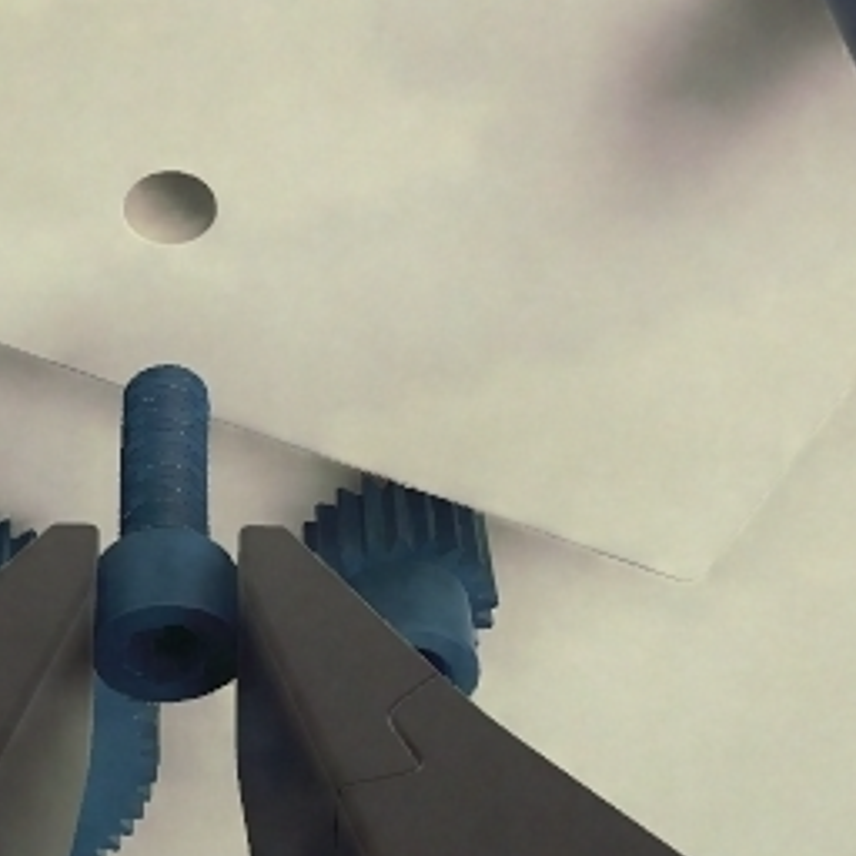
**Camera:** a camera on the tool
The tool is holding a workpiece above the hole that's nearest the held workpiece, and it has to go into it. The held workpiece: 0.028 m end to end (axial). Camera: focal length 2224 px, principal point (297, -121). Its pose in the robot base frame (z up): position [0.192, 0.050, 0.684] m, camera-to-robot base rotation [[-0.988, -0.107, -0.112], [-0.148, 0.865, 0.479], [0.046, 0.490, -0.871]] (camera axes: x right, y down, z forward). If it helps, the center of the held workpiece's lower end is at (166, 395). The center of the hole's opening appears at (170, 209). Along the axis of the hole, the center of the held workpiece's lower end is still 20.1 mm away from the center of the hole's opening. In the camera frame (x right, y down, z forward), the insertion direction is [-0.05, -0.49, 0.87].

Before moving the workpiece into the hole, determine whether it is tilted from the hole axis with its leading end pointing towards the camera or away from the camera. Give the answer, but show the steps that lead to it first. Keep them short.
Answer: If it were straight, the workpiece would be seen about 42° from end-on
It's seen about 47° from end-on
Its tail end leans 47 - 42 = 5° away from the camera, so its leading end points towards the camera
So: towards

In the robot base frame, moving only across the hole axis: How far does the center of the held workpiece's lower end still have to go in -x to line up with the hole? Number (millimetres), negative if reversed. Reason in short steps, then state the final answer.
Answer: Move right ≈ 0.2 mm, along [-0.99, -0.11, 0.00]
Move away from the camera ≈ -5.5 mm, along [-0.11, 0.99, 0.00]
x: 0.2 × -0.99 + -5.5 × -0.11 = 0.4 mm
So: -0.4

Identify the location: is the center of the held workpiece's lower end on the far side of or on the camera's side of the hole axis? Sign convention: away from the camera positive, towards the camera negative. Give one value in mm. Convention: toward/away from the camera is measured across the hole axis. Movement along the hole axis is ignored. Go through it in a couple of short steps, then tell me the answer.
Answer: Leading end at (166, 395), hole at (170, 209)
Gap along the axis ≈ 20.1 mm
Pushed straight in, it lands at (167, 254)
Its miss has a component of 44.9 px away from the camera
Scale that way ≈ 8.13 px/mm
Offset = 44.9 / 8.13 = 5.5 mm
So: 5.5

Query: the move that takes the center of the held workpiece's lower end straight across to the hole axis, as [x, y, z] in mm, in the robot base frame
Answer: [0.4, -5.5, 0.0]

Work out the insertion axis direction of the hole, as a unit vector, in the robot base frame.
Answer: [0.00, 0.00, -1.00]

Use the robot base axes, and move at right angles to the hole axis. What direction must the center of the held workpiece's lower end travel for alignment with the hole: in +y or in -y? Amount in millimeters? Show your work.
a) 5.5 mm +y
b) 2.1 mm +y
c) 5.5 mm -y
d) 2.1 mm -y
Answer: Move right ≈ 0.2 mm, along [-0.99, -0.11, 0.00]
Move away from the camera ≈ -5.5 mm, along [-0.11, 0.99, 0.00]
y: 0.2 × -0.11 + -5.5 × 0.99 = -5.5 mm
So: c

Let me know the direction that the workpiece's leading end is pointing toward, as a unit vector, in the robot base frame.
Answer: [0.01, -0.08, -1.00]

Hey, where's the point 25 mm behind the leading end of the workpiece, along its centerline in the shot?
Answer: (165, 626)

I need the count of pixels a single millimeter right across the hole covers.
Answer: 10.3

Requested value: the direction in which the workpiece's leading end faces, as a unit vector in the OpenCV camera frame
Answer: [-0.05, -0.56, 0.83]

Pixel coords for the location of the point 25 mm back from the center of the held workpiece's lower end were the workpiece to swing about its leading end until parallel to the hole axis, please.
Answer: (164, 609)
